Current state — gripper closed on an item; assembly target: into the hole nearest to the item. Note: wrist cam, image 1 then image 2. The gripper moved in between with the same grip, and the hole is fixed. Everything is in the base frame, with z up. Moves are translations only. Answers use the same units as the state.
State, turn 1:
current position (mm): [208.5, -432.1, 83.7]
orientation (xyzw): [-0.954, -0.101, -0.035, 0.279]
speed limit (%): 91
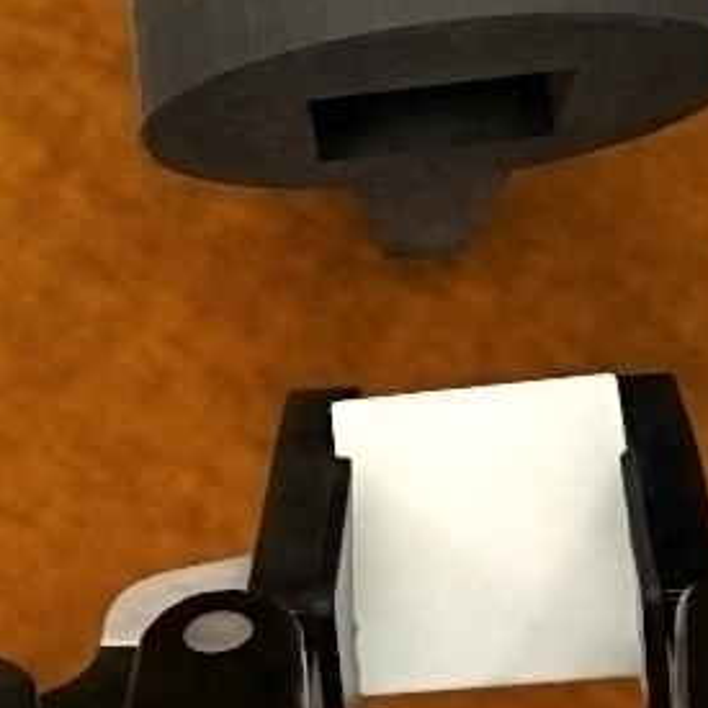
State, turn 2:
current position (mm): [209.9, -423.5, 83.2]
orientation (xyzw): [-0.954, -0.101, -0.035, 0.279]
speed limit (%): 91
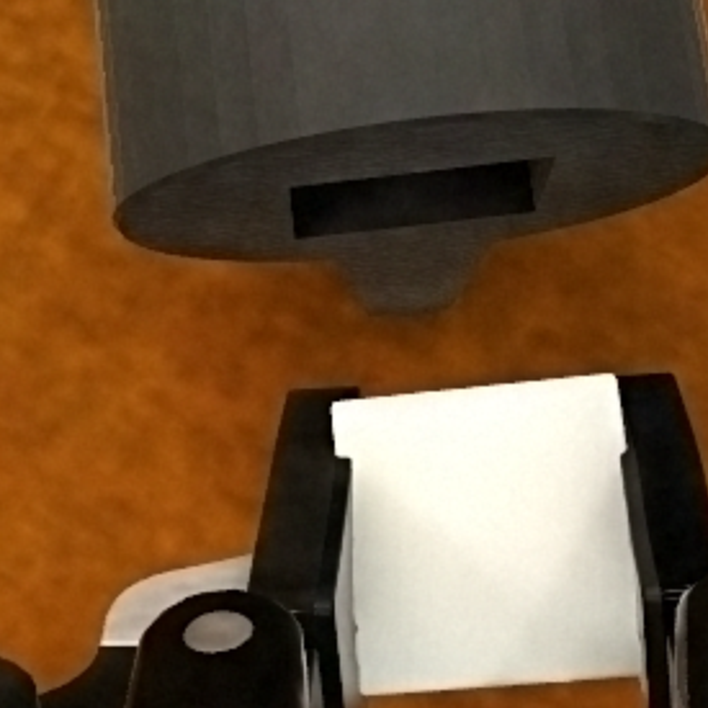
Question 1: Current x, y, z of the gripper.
[209.9, -423.5, 83.2]
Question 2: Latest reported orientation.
[-0.954, -0.101, -0.035, 0.279]
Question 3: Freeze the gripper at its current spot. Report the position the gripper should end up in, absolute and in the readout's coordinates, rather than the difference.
[209.9, -423.5, 83.2]
